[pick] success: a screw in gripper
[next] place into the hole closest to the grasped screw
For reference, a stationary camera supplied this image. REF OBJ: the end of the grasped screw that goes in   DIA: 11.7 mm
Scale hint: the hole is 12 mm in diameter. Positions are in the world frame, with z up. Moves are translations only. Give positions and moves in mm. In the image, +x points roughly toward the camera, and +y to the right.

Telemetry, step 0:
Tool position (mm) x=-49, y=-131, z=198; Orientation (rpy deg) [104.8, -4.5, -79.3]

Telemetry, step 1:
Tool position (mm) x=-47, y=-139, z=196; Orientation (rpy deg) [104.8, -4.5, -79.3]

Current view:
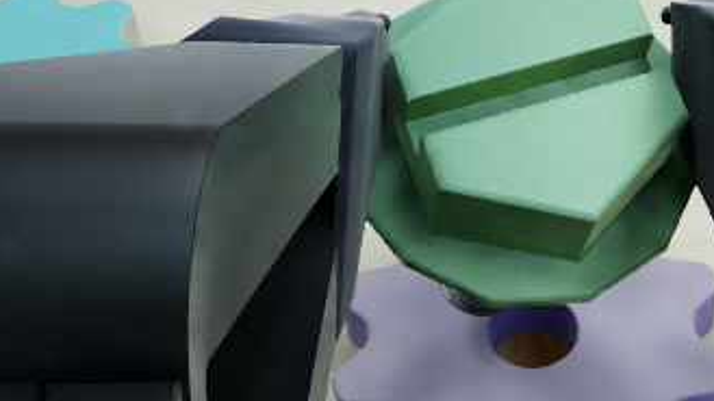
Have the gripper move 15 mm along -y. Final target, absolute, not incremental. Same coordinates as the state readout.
x=-47, y=-154, z=196
